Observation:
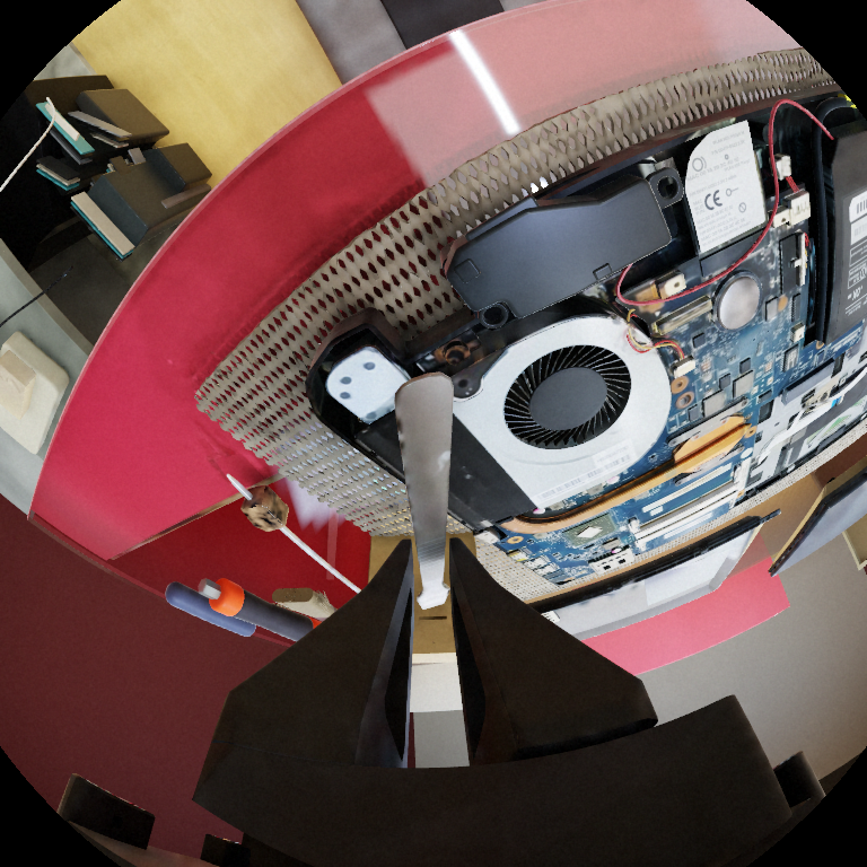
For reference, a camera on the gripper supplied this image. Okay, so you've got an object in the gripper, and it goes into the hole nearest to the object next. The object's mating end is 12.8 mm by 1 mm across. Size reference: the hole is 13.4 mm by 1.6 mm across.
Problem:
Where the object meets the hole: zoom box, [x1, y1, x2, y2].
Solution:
[380, 550, 500, 670]
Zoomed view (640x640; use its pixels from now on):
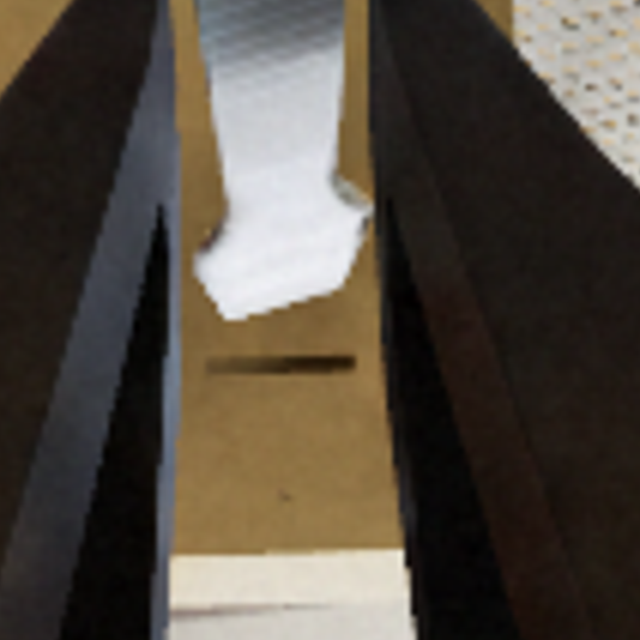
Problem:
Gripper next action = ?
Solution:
Turn the object 18° clockwise, as seen from its tail end. Shift the object 1 mm left. Then guide it straight in.
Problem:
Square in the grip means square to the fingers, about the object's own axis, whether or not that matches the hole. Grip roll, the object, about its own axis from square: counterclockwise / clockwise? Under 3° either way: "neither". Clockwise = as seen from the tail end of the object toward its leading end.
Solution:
counterclockwise
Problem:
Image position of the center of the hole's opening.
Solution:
(280, 365)
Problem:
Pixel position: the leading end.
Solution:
(284, 301)
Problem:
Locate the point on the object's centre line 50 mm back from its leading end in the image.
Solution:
(271, 59)
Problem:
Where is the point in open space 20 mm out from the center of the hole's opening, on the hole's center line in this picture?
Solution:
(277, 302)
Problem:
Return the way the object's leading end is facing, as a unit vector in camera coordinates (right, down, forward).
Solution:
[0.02, 0.69, 0.72]
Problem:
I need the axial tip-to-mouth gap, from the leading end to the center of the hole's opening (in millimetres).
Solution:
20 mm
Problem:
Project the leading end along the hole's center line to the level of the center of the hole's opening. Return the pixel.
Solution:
(286, 364)
